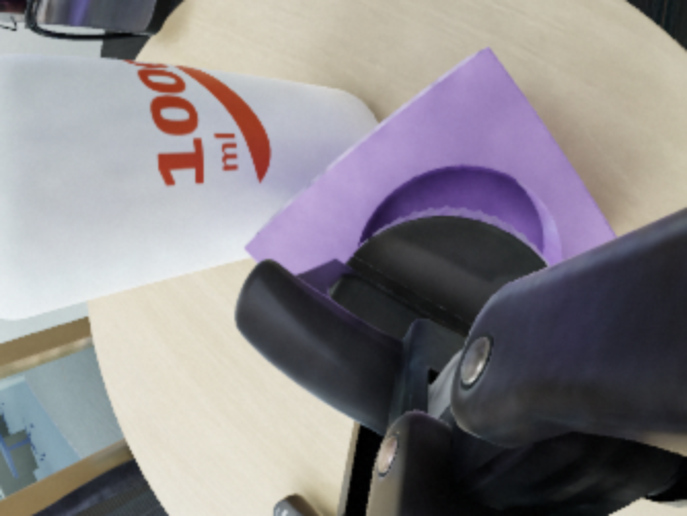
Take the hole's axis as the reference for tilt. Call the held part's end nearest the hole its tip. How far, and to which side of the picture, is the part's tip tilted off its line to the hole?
8° to the right

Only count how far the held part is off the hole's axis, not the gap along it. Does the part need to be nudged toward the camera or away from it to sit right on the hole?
Toward it

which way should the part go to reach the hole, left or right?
right

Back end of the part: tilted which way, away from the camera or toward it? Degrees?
Toward the camera, 10°
